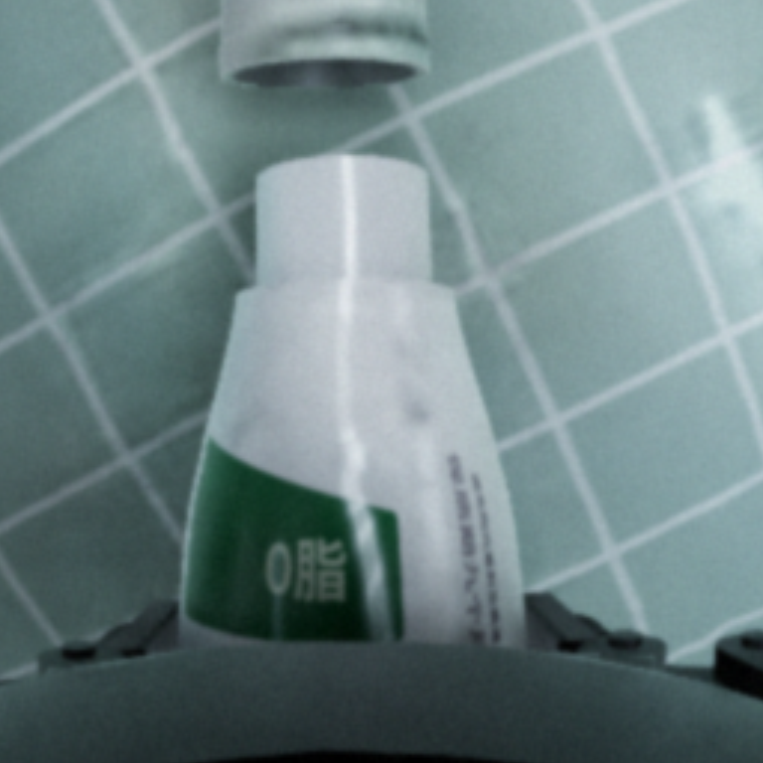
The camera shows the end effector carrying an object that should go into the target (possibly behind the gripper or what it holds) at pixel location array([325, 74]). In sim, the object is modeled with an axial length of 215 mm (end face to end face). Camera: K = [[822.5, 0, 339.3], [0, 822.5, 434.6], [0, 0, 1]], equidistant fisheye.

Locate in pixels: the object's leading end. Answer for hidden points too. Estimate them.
[341, 179]
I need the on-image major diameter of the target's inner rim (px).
187 px
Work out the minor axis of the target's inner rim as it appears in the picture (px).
28 px
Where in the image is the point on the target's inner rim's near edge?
[323, 59]
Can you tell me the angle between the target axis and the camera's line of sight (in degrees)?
81 degrees
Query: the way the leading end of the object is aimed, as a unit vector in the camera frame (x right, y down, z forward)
[-0.02, -1.00, -0.05]
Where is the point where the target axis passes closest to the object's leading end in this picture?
[327, 180]
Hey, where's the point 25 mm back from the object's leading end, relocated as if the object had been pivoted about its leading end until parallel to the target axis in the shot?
[344, 318]
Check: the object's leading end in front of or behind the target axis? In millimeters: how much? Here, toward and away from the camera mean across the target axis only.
Can't tell exactly from this view: probably between 14 mm in front and 1 mm behind. I'd look again from closer, or from another side.
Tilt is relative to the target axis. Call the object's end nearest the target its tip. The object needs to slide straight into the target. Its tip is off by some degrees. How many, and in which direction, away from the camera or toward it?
14 degrees, away from the camera.
